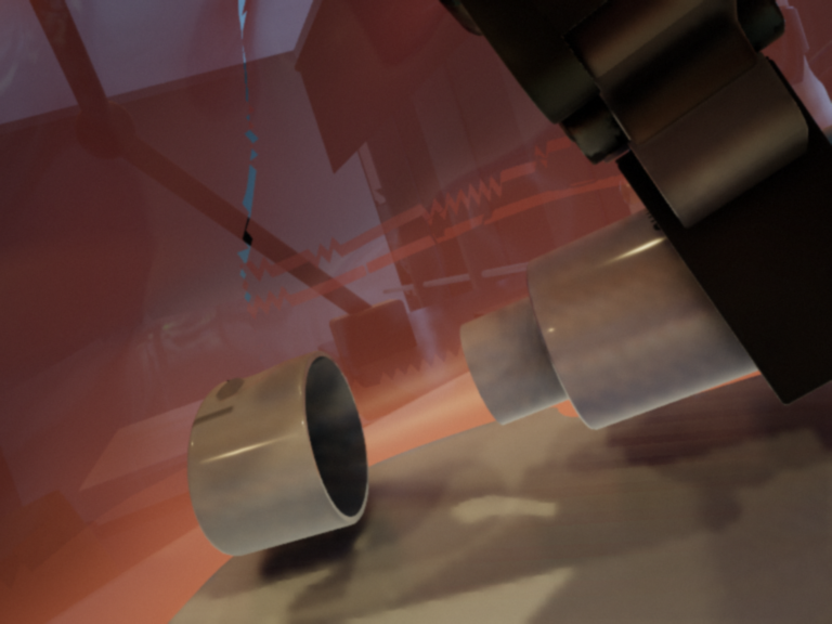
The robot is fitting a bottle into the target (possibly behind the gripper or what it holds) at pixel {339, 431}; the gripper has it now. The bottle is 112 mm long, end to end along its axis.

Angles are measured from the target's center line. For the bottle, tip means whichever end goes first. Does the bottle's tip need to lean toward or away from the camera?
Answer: It needs to lean toward the camera.

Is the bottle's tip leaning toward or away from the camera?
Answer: It's leaning away from the camera.

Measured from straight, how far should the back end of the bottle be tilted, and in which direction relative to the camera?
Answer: 10°, away from the camera

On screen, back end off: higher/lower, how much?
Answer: Higher, 5°

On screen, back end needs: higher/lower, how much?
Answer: Lower, 5°

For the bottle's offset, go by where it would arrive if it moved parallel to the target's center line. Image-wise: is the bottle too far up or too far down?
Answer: Too far up

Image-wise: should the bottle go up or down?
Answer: Down
